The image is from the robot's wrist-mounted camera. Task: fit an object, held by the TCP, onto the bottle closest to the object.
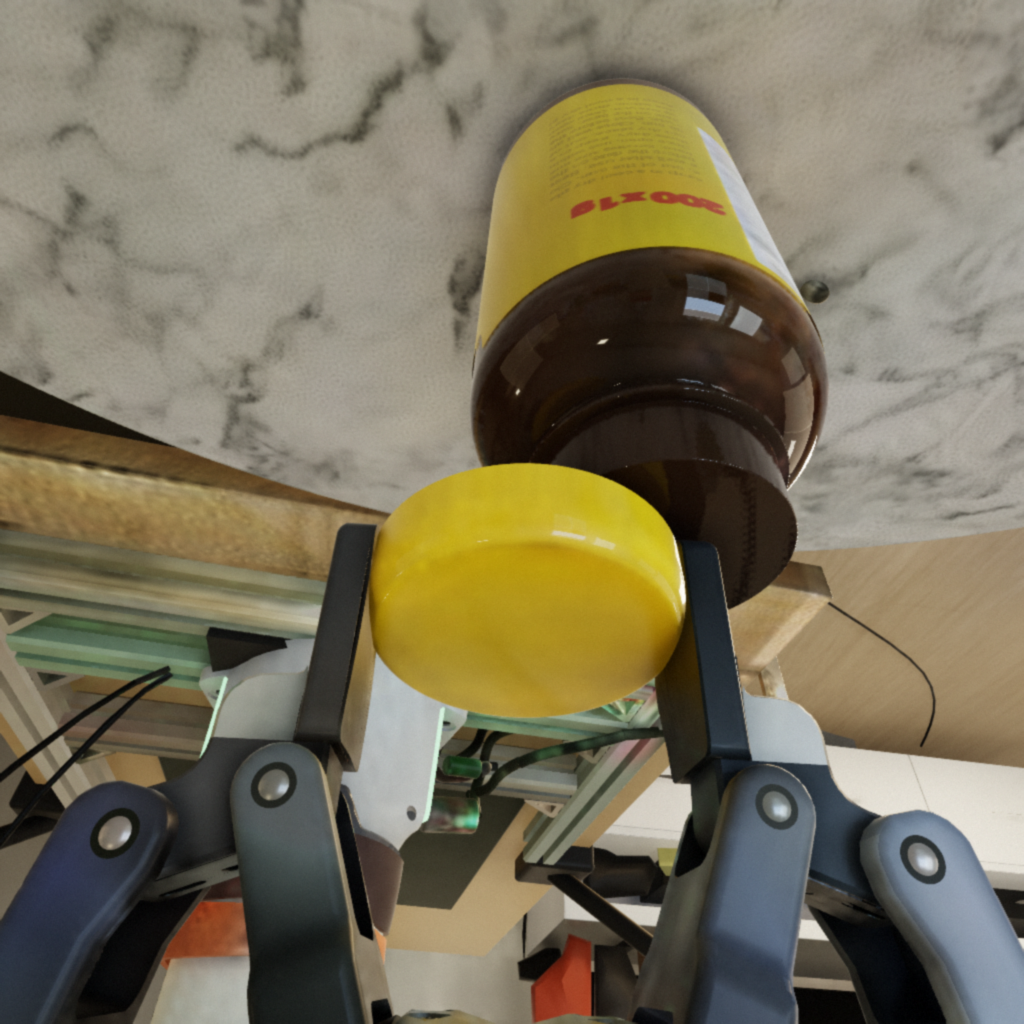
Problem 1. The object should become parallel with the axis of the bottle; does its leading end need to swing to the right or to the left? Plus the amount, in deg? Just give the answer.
1° right
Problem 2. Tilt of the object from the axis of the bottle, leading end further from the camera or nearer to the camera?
further
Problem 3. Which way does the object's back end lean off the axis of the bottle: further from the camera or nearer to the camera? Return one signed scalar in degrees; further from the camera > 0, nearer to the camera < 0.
-2
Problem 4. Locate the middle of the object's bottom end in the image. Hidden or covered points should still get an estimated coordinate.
[524, 576]
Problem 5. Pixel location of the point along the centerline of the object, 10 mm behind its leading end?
[524, 620]
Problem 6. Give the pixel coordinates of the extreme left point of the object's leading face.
[377, 586]
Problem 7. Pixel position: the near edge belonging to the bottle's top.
[667, 458]
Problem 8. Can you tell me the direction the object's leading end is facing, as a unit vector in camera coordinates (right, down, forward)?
[0.02, -0.71, 0.71]
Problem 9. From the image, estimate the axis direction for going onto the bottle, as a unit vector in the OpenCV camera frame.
[0.03, -0.73, 0.68]
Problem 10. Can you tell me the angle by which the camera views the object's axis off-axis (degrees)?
50
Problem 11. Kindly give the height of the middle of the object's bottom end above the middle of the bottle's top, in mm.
6
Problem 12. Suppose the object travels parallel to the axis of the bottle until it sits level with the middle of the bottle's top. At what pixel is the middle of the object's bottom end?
[525, 551]
